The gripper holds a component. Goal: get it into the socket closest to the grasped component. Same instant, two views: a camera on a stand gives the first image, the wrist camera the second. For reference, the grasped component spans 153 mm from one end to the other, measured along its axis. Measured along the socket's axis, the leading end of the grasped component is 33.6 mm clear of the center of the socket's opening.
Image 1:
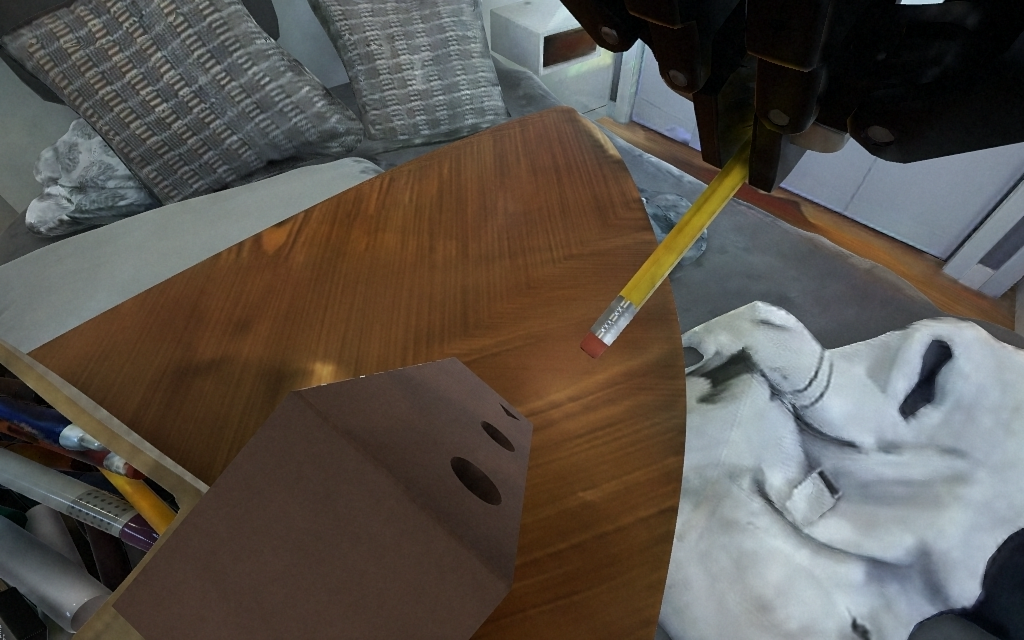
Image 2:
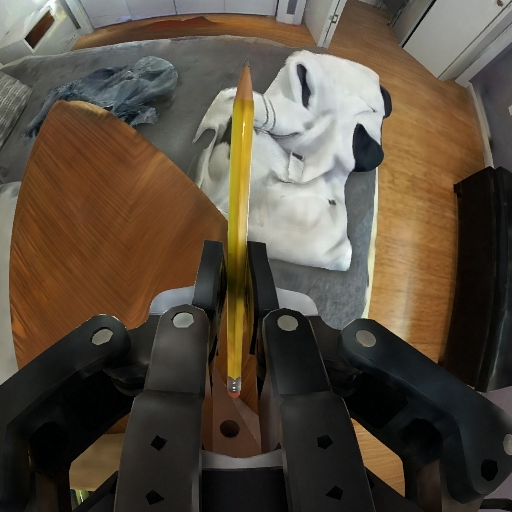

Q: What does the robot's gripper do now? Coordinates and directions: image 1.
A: Shift the component 4.2 mm left and 4.8 mm toward the camera. Then guide it straight in.
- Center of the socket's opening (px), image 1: (497, 435)
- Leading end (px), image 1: (586, 353)
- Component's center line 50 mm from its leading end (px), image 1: (698, 218)
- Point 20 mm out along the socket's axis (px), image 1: (543, 381)
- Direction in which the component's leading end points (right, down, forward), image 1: [-0.63, 0.77, 0.02]
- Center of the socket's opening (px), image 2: (229, 428)
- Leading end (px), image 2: (233, 393)
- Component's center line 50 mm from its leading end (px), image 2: (235, 328)
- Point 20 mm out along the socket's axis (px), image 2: (229, 413)
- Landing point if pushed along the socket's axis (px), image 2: (233, 421)
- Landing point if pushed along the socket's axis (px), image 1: (511, 442)
